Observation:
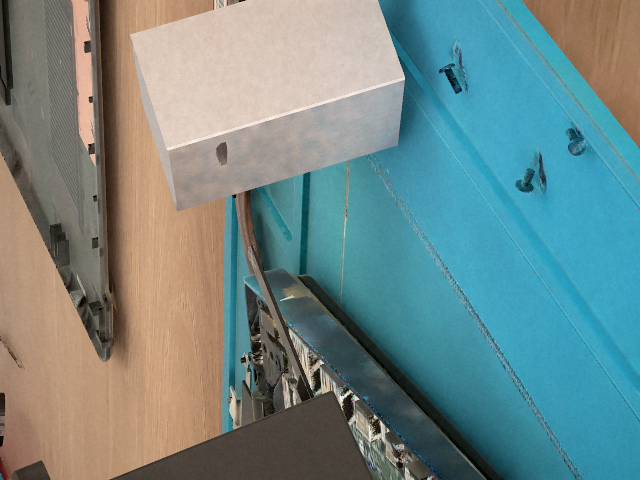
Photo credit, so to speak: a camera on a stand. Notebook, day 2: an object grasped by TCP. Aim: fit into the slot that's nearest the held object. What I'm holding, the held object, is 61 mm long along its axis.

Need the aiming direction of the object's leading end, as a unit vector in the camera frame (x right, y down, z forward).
[-0.36, -0.91, 0.20]

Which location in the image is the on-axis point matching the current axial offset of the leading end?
[253, 251]

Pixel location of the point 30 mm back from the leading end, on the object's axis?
[296, 370]

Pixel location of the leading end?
[250, 250]

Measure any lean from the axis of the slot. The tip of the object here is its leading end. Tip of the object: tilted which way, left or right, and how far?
3.3° to the left

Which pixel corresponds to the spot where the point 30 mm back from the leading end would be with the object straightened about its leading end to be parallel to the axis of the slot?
[289, 371]

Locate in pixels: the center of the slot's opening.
[221, 154]

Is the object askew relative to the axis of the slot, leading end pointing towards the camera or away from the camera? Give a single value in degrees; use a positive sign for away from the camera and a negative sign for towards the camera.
-4.5

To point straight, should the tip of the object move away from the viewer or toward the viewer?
away

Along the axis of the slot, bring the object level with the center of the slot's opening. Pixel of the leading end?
[218, 153]

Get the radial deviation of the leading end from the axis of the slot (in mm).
1.9 mm
